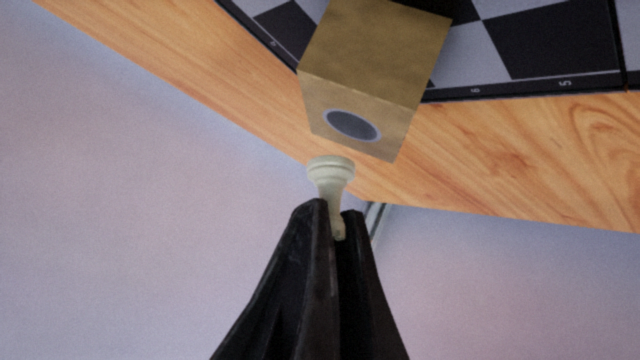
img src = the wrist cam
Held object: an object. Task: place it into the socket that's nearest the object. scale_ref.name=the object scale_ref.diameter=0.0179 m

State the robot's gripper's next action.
Tilt the object's rear end 20° left and 9° away from the camera, pivoting on its leading end. Shift the object 6 mm away from the camera. Then push it straight in.
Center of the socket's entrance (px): (351, 126)
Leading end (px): (331, 164)
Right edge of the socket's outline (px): (376, 137)
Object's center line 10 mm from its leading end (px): (330, 190)
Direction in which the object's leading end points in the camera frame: [0.04, -0.94, 0.34]
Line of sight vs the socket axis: 68°
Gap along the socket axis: 19 mm
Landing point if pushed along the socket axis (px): (350, 119)
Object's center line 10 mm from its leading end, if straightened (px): (320, 188)
